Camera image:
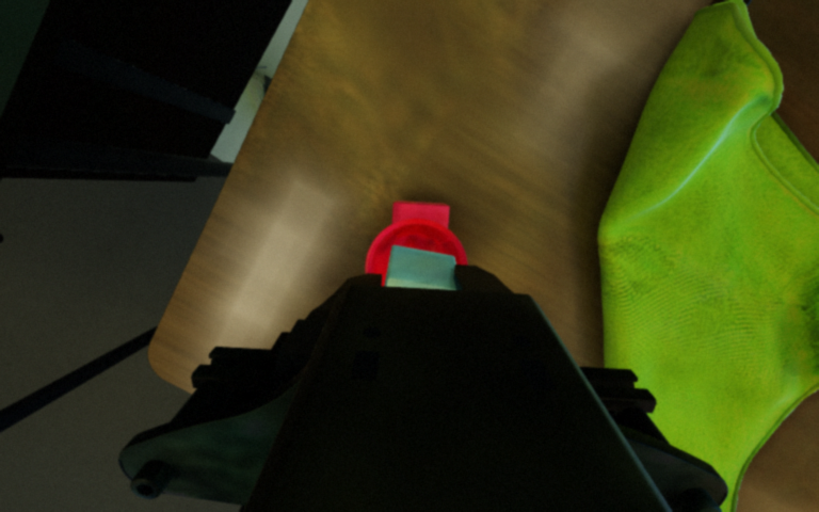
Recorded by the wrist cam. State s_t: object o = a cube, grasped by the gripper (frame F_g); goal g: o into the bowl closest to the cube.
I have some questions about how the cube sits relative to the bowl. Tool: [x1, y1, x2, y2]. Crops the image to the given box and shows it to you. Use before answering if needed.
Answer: [370, 130, 570, 330]
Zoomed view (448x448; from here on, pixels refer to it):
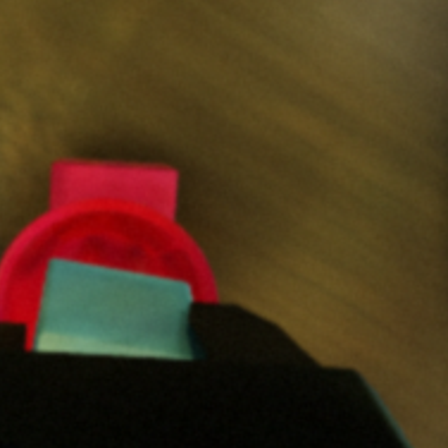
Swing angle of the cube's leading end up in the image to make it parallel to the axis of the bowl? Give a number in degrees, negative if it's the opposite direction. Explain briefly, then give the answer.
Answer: Leading end at [105, 329]
10 mm back along its center line: [105, 363]
If it were straight, that would be at [105, 346]
The difference has a component of 17.9 px down in the image
At about 6.25 px/mm, that's 17.9 / 6.25 = 2.9 mm
Its back end leans asin(2.9 / 10) = 17° that way, so its leading end points up in the image
Final answer: -17
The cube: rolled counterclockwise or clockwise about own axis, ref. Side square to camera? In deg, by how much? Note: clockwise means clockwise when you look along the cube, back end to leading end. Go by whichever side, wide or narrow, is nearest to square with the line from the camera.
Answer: Clockwise, 12 deg
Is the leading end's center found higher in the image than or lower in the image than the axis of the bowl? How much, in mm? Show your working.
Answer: Leading end at [105, 329], bowl at [103, 313]
Gap along the axis ≈ 29.9 mm
Pushed straight in, it lands at [104, 293]
Its miss has a component of 20.8 px up in the image
Scale that way ≈ 4.8 px/mm
Offset = 20.8 / 4.8 = 4.3 mm
Final answer: Higher, 4.3 mm
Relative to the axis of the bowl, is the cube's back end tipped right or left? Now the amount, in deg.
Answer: 0 deg
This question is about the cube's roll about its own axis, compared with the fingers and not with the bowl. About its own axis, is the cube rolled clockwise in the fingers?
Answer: Yes
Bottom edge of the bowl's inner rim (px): [103, 412]
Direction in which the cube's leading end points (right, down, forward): [0.02, -0.46, 0.89]
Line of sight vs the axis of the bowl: 13 deg
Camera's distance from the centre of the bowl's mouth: 16.2 cm
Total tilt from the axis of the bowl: 17 deg
